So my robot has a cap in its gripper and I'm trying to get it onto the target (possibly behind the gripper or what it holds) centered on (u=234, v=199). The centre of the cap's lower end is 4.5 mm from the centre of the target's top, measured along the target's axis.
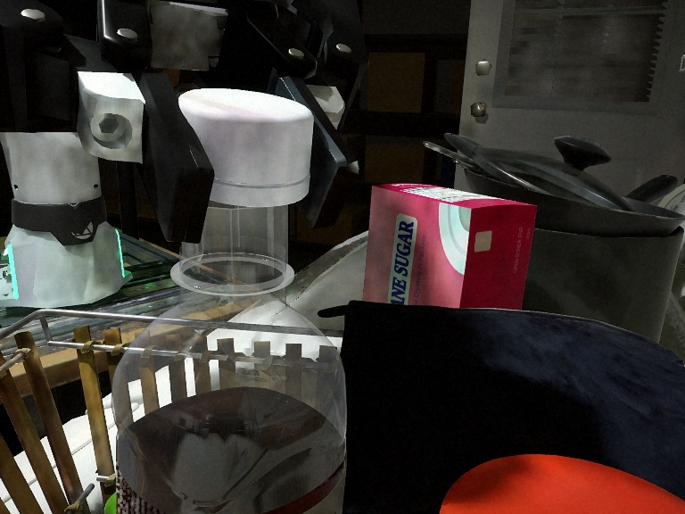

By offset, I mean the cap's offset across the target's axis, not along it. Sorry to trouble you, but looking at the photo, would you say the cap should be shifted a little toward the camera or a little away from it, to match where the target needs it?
away
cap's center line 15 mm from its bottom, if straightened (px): (242, 119)

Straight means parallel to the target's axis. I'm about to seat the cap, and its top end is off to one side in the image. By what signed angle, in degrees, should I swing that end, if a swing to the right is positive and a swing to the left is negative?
-5°

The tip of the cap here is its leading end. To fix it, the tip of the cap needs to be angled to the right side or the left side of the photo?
It needs to be angled to the right side.
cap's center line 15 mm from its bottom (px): (247, 121)
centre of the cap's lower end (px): (243, 183)
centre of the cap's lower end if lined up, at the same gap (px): (233, 181)
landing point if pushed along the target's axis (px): (243, 201)
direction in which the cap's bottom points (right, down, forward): [-0.15, 0.89, 0.44]

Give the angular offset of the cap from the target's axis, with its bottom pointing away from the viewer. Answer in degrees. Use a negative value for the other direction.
+11

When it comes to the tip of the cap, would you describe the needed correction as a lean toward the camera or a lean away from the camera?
Toward
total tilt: 12°
